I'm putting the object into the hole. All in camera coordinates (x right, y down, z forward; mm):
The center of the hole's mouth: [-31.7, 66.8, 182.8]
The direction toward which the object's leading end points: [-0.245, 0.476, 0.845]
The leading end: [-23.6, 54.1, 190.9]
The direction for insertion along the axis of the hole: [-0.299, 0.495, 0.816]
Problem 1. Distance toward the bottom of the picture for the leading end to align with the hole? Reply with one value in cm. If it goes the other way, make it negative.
+1.50
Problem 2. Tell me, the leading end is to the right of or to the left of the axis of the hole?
Right
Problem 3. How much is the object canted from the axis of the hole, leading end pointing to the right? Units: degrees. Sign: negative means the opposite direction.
+3
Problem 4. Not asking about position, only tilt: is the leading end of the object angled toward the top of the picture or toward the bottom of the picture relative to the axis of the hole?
Up
